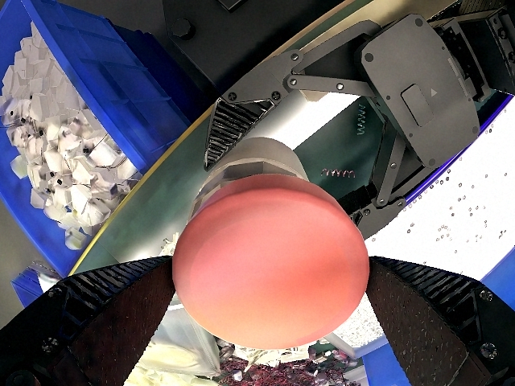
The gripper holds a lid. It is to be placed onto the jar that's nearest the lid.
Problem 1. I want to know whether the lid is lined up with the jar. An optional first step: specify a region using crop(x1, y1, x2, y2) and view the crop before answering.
crop(90, 90, 360, 360)
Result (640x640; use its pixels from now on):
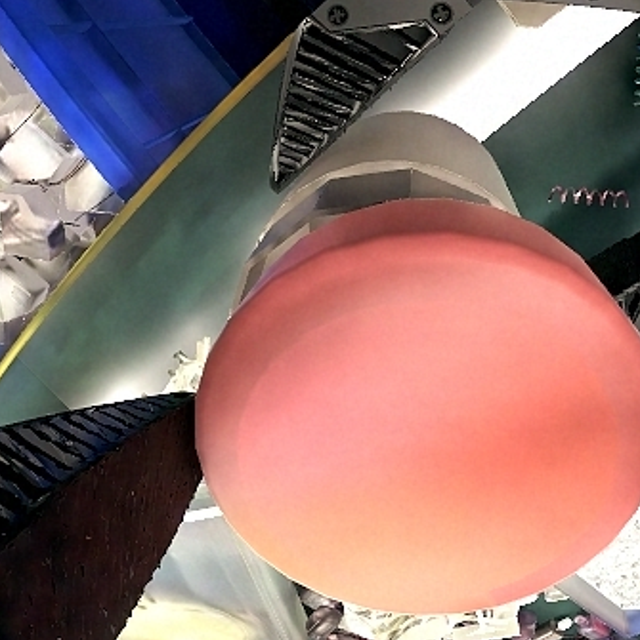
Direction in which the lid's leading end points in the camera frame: [0.05, -0.28, 0.96]
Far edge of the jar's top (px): (382, 480)
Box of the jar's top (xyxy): [225, 202, 553, 479]
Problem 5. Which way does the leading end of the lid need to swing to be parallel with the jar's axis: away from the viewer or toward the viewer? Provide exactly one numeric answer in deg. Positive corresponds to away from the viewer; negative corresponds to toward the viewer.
-5
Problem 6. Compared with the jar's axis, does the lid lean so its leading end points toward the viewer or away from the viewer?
Away
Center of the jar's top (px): (387, 360)
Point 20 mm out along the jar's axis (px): (380, 418)
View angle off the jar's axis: 33°
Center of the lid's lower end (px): (428, 392)
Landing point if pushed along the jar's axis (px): (429, 363)
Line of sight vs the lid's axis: 31°
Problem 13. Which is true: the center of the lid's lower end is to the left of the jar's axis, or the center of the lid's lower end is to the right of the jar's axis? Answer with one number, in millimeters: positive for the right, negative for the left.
9
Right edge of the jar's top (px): (553, 369)
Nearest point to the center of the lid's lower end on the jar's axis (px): (384, 389)
